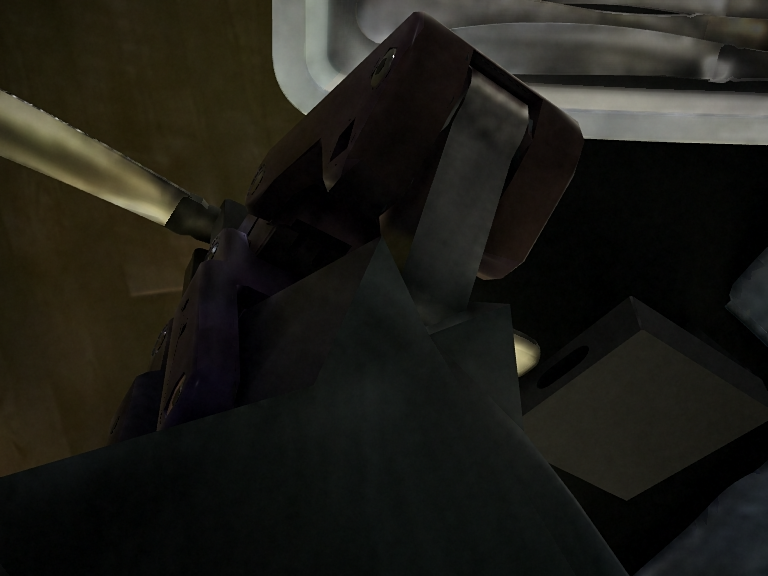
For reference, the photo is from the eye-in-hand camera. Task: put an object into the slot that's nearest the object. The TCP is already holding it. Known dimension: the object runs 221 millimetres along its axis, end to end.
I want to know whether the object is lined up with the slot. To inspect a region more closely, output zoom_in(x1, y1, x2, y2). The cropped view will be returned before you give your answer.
zoom_in(450, 250, 630, 430)
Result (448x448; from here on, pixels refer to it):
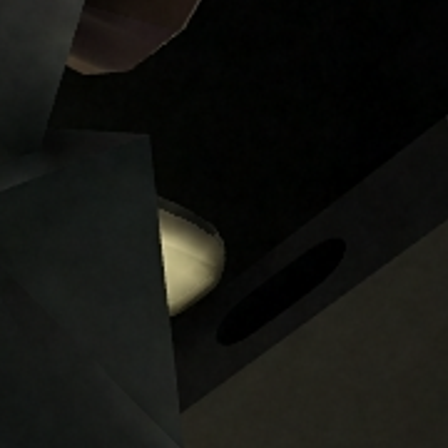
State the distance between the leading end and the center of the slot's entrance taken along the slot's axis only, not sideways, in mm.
2.8
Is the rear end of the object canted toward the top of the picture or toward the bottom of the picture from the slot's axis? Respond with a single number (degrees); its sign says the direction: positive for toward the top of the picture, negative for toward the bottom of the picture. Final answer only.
-3
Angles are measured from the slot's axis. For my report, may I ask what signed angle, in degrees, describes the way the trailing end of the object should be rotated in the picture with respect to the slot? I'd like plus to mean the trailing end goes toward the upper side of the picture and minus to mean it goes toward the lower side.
+3°
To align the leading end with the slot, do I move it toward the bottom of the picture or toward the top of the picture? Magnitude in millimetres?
4.7 mm up
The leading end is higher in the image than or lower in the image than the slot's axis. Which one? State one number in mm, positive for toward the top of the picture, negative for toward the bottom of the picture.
-4.7
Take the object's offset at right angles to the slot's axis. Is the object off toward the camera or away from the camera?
away from the camera
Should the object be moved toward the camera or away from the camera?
toward the camera
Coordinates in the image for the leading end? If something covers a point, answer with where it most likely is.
(201, 292)
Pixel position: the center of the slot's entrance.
(278, 292)
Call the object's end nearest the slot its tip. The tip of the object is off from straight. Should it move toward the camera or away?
toward
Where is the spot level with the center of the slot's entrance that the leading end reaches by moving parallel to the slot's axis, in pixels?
(217, 301)
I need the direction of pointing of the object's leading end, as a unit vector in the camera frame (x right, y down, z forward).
[0.81, 0.37, 0.46]
